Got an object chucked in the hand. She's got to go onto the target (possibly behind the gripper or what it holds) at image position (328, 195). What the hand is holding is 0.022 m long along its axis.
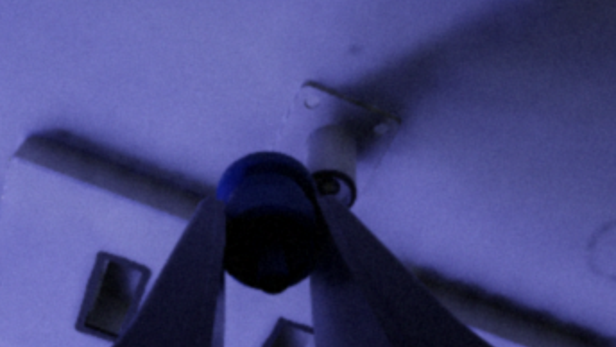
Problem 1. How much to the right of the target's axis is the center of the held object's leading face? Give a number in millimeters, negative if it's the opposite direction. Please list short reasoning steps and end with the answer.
Leading end at (266, 194), target at (328, 195)
Gap along the axis ≈ 3.4 mm
Pushed straight on, it lands at (268, 182)
Its miss has a component of 61.4 px left
Scale that way ≈ 6.66 px/mm
Offset = 61.4 / 6.66 = 9.2 mm
Final answer: -9.2

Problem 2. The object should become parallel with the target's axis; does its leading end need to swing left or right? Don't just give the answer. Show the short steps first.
Leading end at (266, 194)
20 mm back along its center line: (275, 276)
If it were straight, that would be at (249, 282)
The difference has a component of 25.3 px right
At about 8.16 px/mm, that's 25.3 / 8.16 = 3.1 mm
Its rear end leans asin(3.1 / 20) = 9° that way, so its leading end points left
Final answer: Right

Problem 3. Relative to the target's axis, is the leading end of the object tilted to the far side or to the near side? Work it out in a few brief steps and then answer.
If it were straight, the object would be seen about 33° from end-on
It's seen about 30° from end-on
Its rear end leans 33 - 30 = 3° to the near side, so its leading end points to the far side
Final answer: Far side

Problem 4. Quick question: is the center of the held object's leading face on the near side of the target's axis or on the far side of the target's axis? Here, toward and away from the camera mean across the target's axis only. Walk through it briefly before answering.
Leading end at (266, 194), target at (328, 195)
Gap along the axis ≈ 3.4 mm
Pushed straight on, it lands at (268, 182)
Its miss has a component of 6.4 px to the near side
Scale that way ≈ 5.61 px/mm
Offset = 6.4 / 5.61 = 1.1 mm
Final answer: Near side
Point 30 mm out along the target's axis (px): (321, 335)
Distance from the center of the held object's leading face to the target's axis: 9.3 mm
